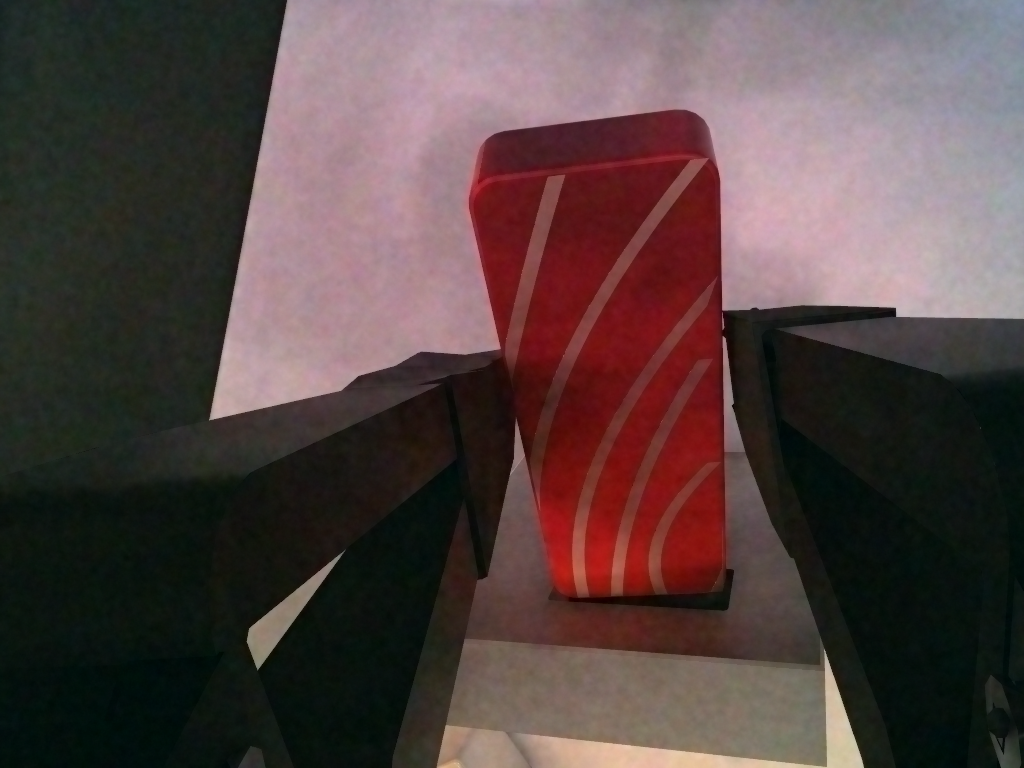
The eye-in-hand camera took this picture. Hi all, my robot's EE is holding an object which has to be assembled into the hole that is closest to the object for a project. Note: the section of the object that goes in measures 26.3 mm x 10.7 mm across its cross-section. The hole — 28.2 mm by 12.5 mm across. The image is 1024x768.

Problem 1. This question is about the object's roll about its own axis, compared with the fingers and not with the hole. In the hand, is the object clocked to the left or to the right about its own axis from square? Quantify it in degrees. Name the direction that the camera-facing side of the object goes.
left, 1°

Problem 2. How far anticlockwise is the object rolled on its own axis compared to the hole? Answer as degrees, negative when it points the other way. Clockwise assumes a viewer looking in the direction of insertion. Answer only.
10

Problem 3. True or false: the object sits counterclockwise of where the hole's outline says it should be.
True.

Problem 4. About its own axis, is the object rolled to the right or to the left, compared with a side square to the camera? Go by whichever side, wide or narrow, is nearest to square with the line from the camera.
left

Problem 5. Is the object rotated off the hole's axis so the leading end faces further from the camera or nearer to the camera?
further

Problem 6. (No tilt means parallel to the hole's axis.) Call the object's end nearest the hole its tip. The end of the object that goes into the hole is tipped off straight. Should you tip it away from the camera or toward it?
toward

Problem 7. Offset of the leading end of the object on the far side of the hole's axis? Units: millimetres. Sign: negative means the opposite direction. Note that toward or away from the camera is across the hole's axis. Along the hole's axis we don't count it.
0.5

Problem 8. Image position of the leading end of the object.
(640, 569)

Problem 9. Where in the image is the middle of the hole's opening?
(641, 584)

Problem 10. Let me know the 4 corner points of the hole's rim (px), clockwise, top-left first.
(566, 561), (734, 569), (727, 610), (546, 600)

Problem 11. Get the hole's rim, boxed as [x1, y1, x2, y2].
[546, 561, 734, 610]

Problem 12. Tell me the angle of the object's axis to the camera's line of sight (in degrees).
36°

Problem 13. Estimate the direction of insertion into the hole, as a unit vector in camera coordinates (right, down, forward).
[0.12, 0.95, 0.29]

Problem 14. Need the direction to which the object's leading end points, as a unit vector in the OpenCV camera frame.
[0.16, 0.74, 0.65]

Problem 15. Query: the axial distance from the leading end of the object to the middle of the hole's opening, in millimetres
2.4 mm

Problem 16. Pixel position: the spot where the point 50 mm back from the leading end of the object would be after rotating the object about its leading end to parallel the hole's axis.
(612, 260)

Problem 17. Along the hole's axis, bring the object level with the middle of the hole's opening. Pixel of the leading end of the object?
(641, 582)
